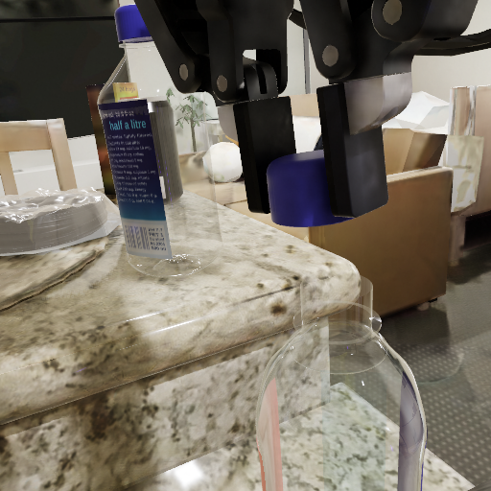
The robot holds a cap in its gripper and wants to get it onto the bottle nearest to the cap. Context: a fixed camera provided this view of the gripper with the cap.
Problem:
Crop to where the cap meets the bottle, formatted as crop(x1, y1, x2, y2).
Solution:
crop(210, 90, 450, 330)
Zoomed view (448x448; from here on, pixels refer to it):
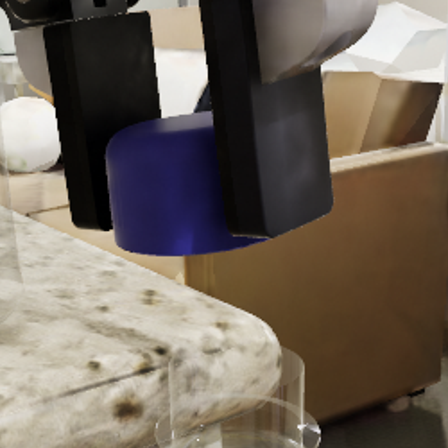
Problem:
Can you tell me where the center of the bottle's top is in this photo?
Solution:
(235, 363)
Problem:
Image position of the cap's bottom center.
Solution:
(200, 232)
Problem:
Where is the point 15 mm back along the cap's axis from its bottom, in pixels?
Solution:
(192, 149)
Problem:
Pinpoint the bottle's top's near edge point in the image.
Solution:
(237, 392)
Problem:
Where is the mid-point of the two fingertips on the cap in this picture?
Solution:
(197, 223)
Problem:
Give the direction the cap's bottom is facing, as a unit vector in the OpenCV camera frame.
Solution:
[0.14, 0.95, 0.29]
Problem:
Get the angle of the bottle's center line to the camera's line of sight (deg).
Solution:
66
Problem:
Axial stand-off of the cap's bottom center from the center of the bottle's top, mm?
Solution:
26.9 mm
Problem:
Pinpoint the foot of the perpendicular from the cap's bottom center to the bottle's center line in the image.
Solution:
(232, 227)
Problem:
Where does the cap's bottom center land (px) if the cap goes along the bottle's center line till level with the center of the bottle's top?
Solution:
(205, 368)
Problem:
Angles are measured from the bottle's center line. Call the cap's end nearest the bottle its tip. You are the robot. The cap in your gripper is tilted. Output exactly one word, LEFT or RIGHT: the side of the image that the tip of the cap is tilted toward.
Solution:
RIGHT
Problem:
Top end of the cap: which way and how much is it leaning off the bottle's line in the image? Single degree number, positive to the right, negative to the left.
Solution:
-4°
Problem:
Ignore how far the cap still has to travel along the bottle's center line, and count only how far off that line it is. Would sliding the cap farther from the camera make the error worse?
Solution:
No
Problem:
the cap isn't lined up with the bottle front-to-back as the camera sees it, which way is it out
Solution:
forward, toward the camera
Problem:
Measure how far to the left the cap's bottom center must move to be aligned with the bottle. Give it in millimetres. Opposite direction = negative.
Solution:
-5.6
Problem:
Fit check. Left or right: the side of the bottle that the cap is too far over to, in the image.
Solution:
Left
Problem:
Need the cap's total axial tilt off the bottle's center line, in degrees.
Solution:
4
